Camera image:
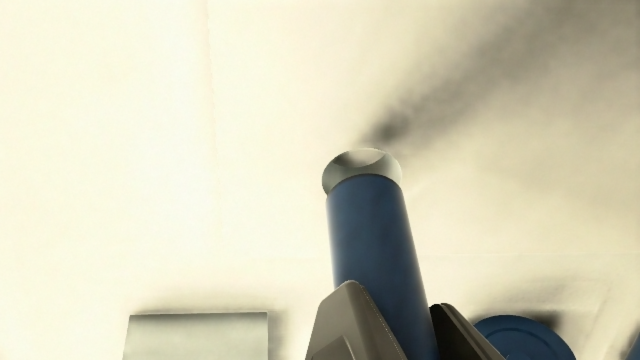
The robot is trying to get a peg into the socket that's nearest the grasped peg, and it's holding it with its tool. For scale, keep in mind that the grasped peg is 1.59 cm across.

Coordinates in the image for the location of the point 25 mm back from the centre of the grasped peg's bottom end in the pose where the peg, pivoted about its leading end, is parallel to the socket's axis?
(379, 299)
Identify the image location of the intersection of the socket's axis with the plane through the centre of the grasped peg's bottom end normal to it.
(367, 216)
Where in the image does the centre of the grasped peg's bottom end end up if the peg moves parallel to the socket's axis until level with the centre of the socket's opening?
(358, 165)
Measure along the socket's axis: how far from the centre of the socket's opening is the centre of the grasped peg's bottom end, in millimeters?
11.3 mm
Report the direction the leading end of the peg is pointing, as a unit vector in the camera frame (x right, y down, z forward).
[-0.06, -0.66, 0.75]
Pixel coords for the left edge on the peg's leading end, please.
(325, 207)
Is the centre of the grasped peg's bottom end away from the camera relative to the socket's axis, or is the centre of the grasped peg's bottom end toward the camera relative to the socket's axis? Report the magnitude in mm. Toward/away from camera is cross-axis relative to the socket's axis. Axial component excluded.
toward, 4.1 mm
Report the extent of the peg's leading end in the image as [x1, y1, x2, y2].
[325, 171, 403, 229]
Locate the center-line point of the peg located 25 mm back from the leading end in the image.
(380, 298)
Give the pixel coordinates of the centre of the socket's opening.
(361, 179)
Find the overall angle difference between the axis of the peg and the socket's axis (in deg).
1°
